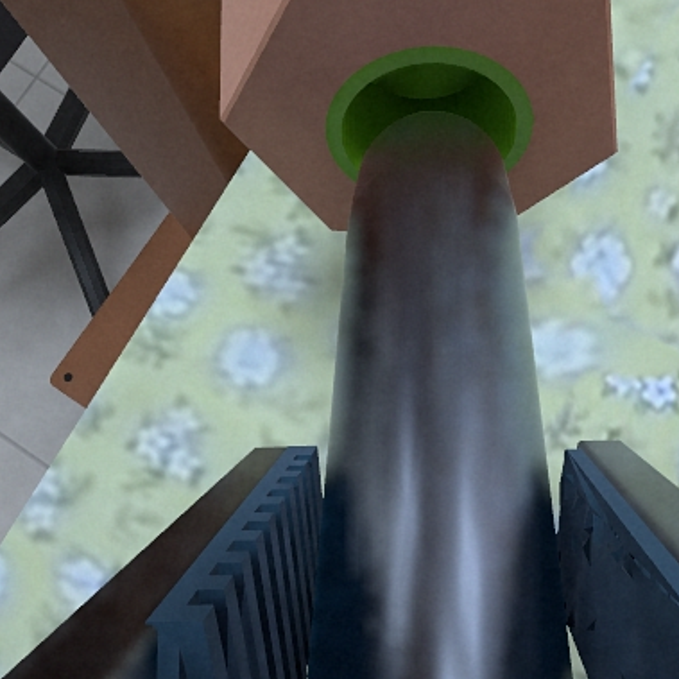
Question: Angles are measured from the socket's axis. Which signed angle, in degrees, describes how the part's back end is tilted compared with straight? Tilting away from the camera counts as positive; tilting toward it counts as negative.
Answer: -21°
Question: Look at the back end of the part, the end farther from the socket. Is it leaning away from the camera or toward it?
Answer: Toward it
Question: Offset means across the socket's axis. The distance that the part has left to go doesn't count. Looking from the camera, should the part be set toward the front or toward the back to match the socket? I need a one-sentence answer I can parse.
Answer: It should be set toward the back.
